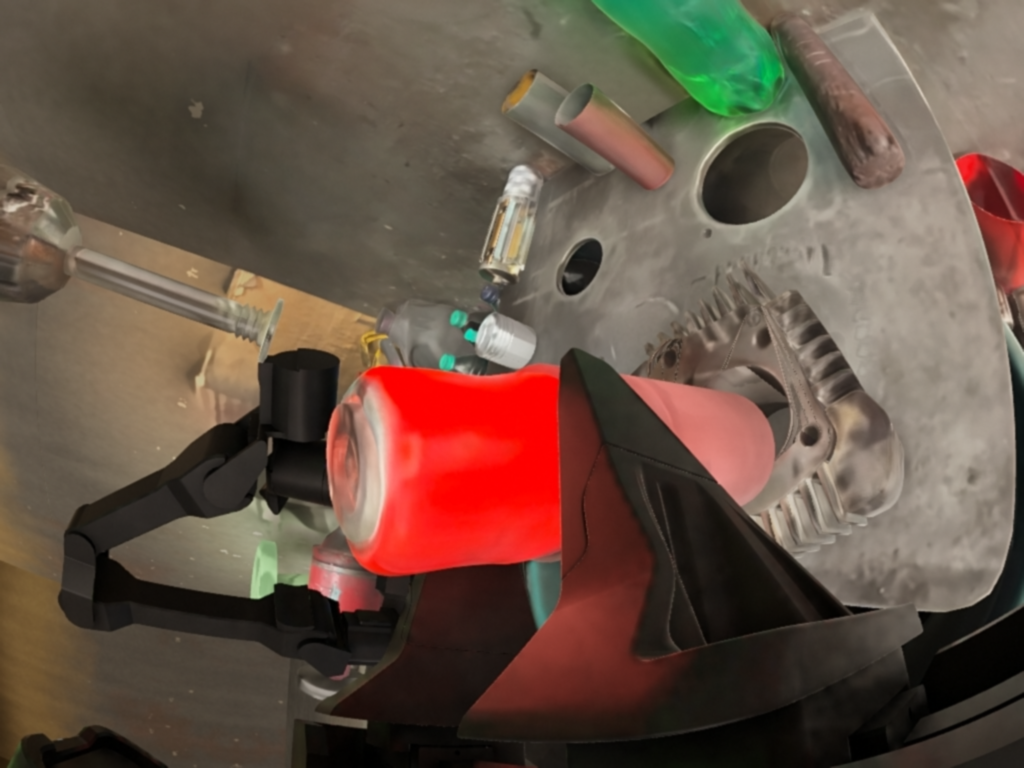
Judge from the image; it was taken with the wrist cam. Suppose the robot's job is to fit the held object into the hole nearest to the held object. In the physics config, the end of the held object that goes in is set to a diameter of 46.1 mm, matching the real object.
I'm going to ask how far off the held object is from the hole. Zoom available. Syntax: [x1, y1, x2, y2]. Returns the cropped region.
[350, 10, 950, 610]
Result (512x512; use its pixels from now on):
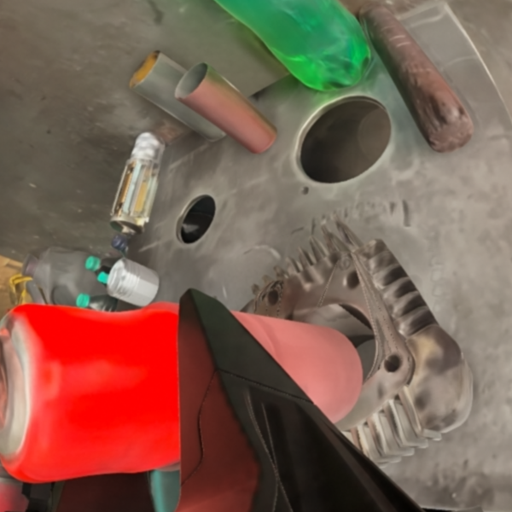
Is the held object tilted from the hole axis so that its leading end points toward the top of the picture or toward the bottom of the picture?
Up
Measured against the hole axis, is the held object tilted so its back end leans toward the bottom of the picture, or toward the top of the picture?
Down
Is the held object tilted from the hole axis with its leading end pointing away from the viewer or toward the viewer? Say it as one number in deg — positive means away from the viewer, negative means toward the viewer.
6
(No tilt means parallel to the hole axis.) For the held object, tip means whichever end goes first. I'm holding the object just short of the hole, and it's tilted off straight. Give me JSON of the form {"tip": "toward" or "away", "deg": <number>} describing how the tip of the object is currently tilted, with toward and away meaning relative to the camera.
{"tip": "away", "deg": 6}
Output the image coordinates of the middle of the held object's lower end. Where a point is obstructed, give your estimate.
(316, 376)
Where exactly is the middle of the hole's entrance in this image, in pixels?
(329, 351)
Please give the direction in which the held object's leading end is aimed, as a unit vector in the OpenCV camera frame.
[0.80, 0.08, 0.60]
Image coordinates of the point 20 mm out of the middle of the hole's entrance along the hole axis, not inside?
(310, 341)
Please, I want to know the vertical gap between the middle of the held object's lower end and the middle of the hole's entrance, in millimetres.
8.0
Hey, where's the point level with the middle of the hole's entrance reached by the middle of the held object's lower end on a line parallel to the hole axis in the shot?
(324, 379)
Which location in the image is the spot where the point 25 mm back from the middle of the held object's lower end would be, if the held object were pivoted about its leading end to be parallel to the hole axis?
(288, 366)
